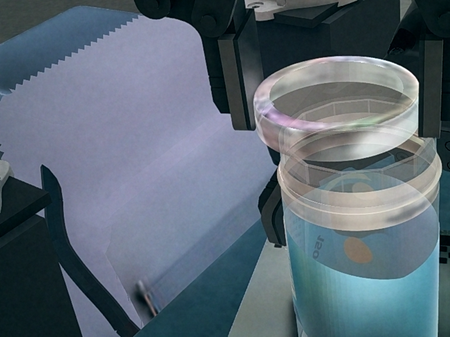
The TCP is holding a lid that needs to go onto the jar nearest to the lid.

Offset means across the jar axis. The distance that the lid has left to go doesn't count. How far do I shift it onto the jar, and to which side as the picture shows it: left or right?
6.1 mm to the right

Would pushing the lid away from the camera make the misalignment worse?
Yes

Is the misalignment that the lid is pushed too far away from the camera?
Yes

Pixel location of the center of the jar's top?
(356, 134)

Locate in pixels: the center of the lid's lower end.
(336, 118)

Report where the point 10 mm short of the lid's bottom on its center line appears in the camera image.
(335, 92)

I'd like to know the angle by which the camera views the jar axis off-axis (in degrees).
59.8°

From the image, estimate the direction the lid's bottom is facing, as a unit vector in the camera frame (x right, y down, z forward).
[0.13, 0.84, 0.53]

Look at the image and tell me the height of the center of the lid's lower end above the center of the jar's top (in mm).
1.5 mm

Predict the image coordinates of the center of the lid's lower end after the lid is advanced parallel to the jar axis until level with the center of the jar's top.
(337, 122)

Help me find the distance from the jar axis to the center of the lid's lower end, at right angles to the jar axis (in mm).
11.0 mm
